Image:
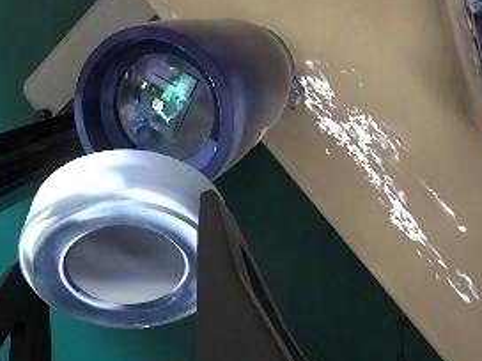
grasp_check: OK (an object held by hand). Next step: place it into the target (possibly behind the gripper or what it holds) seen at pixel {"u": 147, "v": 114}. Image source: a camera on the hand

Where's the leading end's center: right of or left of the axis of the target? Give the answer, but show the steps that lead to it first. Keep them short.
Leading end at (130, 226), target at (147, 114)
Gap along the axis ≈ 43.3 mm
Pushed straight in, it lands at (184, 179)
Its miss has a component of 36.8 px right
Scale that way ≈ 2.3 px/mm
Offset = 36.8 / 2.3 = 16.0 mm
So: Right

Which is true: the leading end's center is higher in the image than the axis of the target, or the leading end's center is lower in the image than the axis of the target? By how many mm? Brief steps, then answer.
Leading end at (130, 226), target at (147, 114)
Gap along the axis ≈ 43.3 mm
Pushed straight in, it lands at (184, 179)
Its miss has a component of 60.6 px down in the image
Scale that way ≈ 2.43 px/mm
Offset = 60.6 / 2.43 = 24.9 mm
So: Lower, 24.9 mm

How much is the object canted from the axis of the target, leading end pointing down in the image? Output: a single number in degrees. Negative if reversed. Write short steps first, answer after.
Leading end at (130, 226)
10 mm back along its center line: (127, 254)
If it were straight, that would be at (113, 241)
The difference has a component of 12.5 px down in the image
At about 3.3 px/mm, that's 12.5 / 3.3 = 3.8 mm
Its rear end leans asin(3.8 / 10) = 22° that way, so its leading end points up in the image
So: -22

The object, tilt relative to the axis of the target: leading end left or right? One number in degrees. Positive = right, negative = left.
-21

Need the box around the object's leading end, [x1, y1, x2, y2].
[31, 149, 227, 288]

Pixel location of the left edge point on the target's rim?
(82, 109)

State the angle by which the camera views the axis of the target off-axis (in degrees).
29°
